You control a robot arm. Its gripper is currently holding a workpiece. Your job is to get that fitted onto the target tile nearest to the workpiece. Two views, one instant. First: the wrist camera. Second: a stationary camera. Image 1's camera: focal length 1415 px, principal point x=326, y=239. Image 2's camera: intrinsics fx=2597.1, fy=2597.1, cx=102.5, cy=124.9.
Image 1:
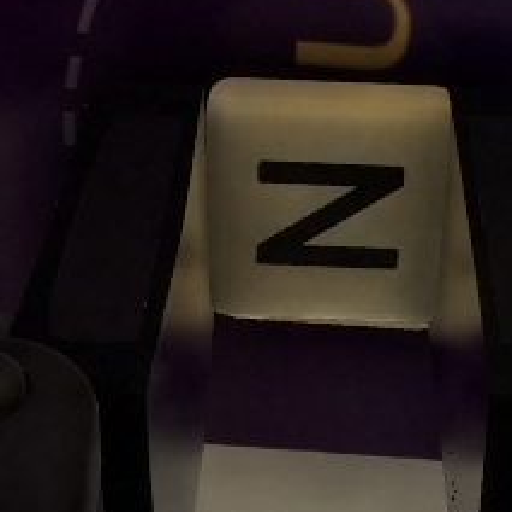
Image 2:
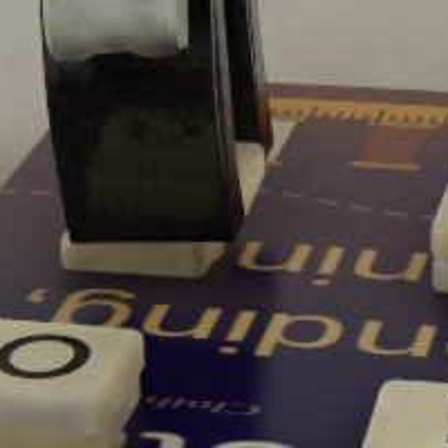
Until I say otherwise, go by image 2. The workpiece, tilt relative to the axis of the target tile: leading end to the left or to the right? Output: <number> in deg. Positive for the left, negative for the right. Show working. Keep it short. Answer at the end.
Leading end at x=182, y=195
10 mm back along its center line: x=179, y=123
If it were straight, that would be at x=180, y=123
The difference has a component of 0.6 px to the left
At about 7.72 px/mm, that's 0.6 / 7.72 = 0.1 mm
Its back end leans asin(0.1 / 10) = 1° that way, so its leading end points to the right
=> -1

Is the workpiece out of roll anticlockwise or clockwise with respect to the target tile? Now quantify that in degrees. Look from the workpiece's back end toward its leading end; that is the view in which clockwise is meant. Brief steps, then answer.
Across its leading end, its midline runs from x=111, y=192 to x=255, y=197
Matched to the target tile, that would run from x=111, y=191 to x=254, y=198
So it's rolled about 2° anticlockwise
=> anticlockwise, 2°

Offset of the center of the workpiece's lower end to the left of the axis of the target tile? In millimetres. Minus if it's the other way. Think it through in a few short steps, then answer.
Leading end at x=182, y=195, target tile at x=146, y=215
Gap along the axis ≈ 2.7 mm
Pushed straight on, it lands at x=183, y=214
Its miss has a component of 36.3 px to the right
Scale that way ≈ 7.62 px/mm
Offset = 36.3 / 7.62 = 4.8 mm
=> -4.8
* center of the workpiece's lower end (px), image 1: x=328, y=192
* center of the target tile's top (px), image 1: x=335, y=229
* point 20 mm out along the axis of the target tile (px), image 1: x=336, y=358
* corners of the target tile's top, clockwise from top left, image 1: x=224, y=113, x=464, y=130, x=438, y=336, x=215, y=321
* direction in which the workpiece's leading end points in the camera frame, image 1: [0.01, -0.47, 0.88]
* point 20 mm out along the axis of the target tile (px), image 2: x=141, y=71
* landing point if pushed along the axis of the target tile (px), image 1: x=328, y=177
